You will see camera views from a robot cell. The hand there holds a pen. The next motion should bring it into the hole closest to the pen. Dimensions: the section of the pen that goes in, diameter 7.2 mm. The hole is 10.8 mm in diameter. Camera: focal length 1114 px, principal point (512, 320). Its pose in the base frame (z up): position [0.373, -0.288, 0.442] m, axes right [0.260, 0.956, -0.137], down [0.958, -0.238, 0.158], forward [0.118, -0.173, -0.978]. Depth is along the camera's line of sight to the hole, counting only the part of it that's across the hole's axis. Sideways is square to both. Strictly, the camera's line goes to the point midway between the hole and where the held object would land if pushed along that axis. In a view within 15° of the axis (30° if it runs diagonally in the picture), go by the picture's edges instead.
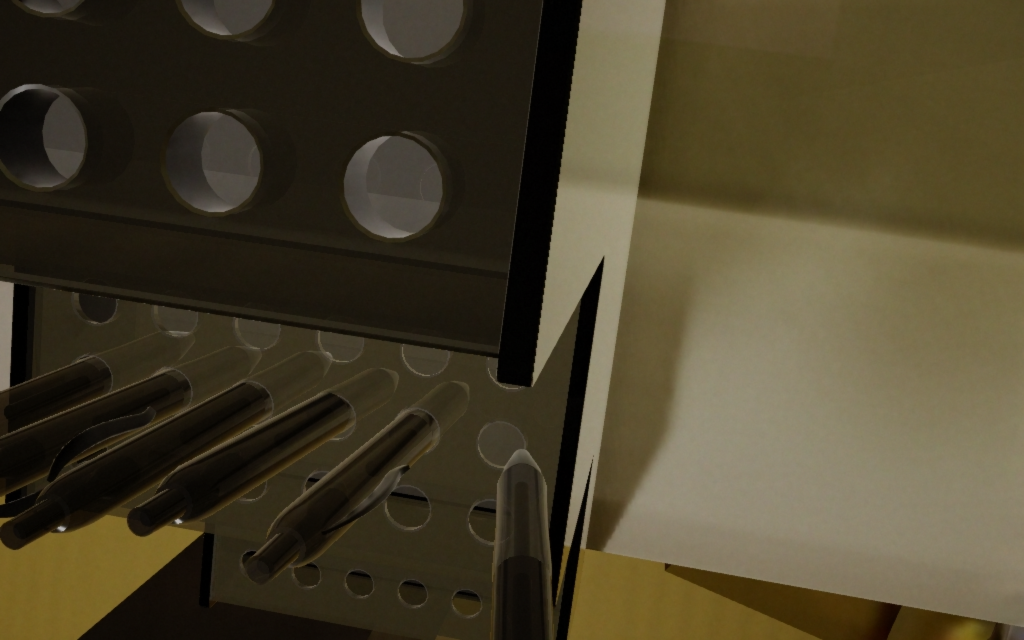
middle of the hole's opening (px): (500, 445)
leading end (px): (521, 454)
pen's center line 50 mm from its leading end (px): (521, 567)
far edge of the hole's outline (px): (490, 466)
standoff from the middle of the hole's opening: 6.3 mm
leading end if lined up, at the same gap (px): (496, 453)
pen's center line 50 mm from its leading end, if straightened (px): (486, 530)
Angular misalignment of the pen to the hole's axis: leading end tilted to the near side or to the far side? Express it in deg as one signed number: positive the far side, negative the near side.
-4
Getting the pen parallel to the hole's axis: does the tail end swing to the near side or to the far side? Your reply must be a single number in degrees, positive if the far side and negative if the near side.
-4
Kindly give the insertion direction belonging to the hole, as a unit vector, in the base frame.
[0.00, 0.00, -1.00]
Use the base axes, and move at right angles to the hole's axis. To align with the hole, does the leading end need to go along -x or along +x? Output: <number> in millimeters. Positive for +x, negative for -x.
-1.6
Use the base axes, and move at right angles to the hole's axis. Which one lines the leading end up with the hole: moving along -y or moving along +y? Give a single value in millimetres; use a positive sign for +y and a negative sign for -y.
-5.5
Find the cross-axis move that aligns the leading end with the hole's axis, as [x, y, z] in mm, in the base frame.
[-1.6, -5.5, 0.0]
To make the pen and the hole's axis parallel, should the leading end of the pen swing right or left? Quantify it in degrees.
right, 10°
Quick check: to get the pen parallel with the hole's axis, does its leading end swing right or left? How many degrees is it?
right, 10°
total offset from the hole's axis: 5.7 mm
